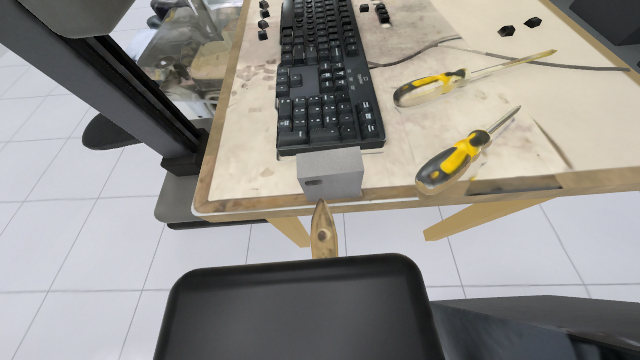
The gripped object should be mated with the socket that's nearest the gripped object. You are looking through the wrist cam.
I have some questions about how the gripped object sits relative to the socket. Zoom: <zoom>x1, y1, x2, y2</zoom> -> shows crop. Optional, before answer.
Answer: <zoom>270, 160, 370, 260</zoom>
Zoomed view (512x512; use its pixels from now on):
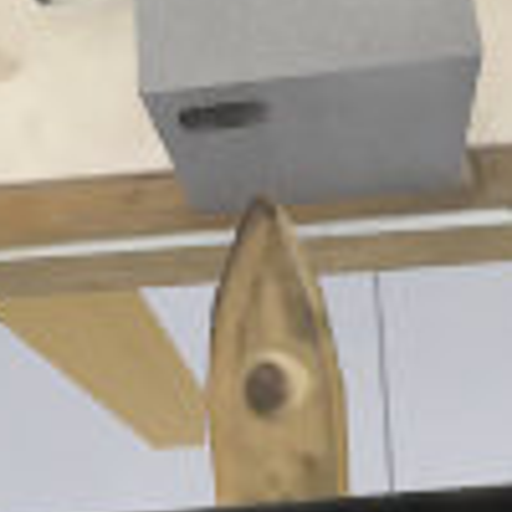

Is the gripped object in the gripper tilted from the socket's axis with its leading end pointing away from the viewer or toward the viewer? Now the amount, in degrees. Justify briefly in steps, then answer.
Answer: If it were straight, the gripped object would be seen about 69° from end-on
It's seen about 73° from end-on
Its tail end leans 73 - 69 = 4° away from the viewer, so its leading end points toward the viewer
So: Toward, 4 degrees

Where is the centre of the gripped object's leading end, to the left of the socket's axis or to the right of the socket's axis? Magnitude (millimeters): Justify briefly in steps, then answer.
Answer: Leading end at (261, 195), socket at (225, 116)
Gap along the axis ≈ 11.7 mm
Pushed straight in, it lands at (256, 135)
Its miss has a component of 28.7 px to the right
Scale that way ≈ 5.63 px/mm
Offset = 28.7 / 5.63 = 5.1 mm
So: Right, 5.1 mm

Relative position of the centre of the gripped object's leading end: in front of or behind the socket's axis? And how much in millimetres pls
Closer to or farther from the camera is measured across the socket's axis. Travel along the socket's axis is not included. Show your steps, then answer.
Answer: Leading end at (261, 195), socket at (225, 116)
Gap along the axis ≈ 11.7 mm
Pushed straight in, it lands at (256, 135)
Its miss has a component of 21.4 px away from the viewer
Scale that way ≈ 2.42 px/mm
Offset = 21.4 / 2.42 = 8.8 mm
So: Behind, 8.8 mm

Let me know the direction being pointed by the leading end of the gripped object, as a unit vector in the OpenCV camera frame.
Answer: [-0.07, -0.92, 0.38]

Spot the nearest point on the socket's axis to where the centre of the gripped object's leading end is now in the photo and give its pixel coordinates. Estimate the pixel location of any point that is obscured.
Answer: (230, 179)
